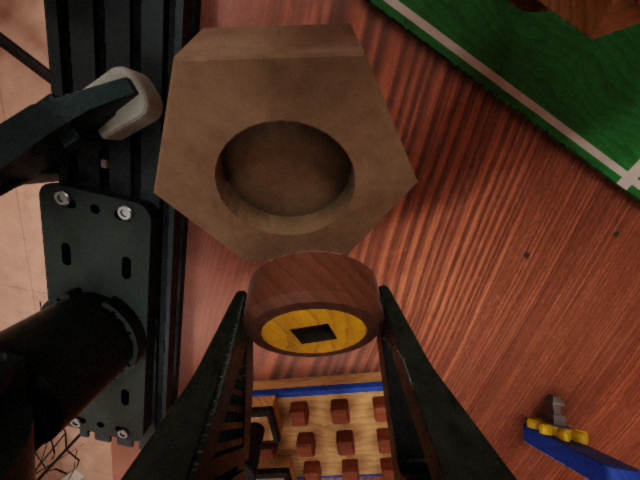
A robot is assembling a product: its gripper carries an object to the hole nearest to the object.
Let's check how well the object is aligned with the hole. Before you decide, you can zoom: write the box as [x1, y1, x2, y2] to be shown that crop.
[130, 70, 460, 400]
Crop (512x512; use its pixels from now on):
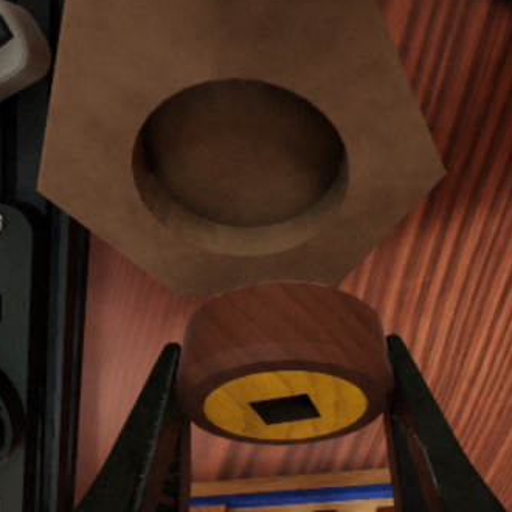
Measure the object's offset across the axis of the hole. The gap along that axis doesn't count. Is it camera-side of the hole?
No.
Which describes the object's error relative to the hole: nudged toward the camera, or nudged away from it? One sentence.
It's nudged away from the camera.
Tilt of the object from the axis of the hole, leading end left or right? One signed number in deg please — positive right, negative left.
1
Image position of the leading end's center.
[284, 336]
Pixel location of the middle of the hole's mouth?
[243, 183]
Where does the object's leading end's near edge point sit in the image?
[288, 275]
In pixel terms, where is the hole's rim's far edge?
[246, 256]
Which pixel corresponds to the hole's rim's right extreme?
[348, 185]
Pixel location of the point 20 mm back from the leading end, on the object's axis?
[285, 409]
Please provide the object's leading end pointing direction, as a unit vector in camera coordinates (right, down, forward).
[-0.03, -0.75, 0.66]
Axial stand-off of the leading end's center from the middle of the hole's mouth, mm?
24.4 mm
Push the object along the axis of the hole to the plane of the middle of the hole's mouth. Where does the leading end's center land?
[282, 267]
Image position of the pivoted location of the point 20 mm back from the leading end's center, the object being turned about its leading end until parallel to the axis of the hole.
[286, 409]
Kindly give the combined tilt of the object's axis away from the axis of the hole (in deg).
1°
